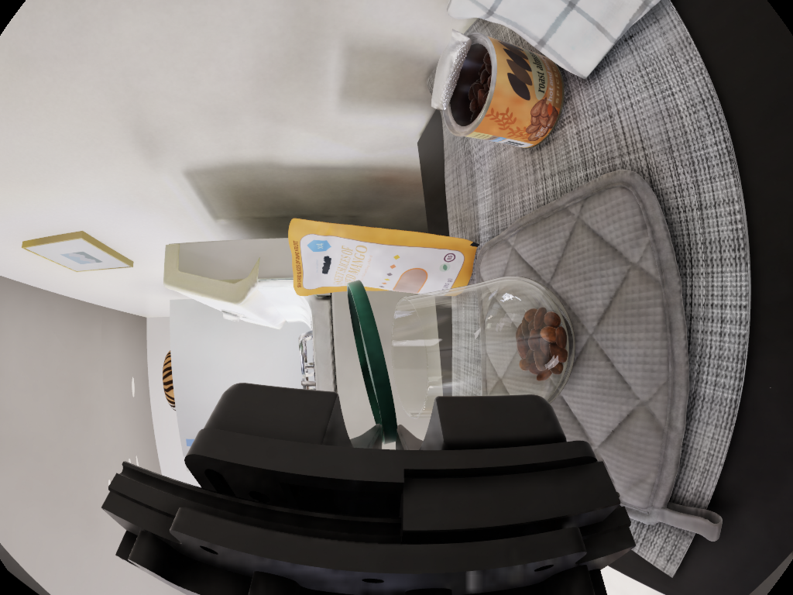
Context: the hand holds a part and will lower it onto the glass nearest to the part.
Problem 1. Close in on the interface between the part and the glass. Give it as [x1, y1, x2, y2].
[280, 260, 500, 480]
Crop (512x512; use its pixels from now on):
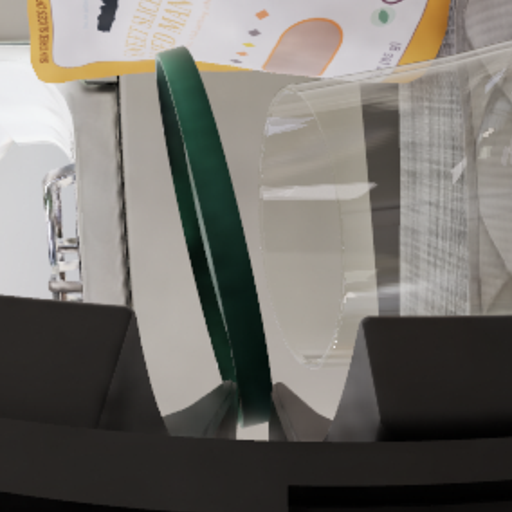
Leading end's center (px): (220, 234)
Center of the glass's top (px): (292, 227)
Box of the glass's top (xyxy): [256, 84, 342, 369]
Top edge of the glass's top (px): (279, 85)
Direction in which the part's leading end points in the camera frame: [0.96, -0.19, 0.19]
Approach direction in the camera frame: [0.96, -0.04, 0.26]
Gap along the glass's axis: 18.6 mm
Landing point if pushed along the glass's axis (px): (297, 227)
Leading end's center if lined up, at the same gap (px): (217, 233)
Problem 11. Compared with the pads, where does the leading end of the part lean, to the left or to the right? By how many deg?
Right, 73°
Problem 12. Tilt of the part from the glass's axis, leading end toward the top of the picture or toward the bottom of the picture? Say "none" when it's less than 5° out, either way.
Up
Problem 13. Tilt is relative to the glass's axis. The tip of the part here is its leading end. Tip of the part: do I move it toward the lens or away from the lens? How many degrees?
Away from the lens, 6°
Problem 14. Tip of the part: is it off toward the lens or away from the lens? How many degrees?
Toward the lens, 6°
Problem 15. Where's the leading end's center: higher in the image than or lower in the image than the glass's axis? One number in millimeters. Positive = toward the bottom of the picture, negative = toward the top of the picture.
0.2
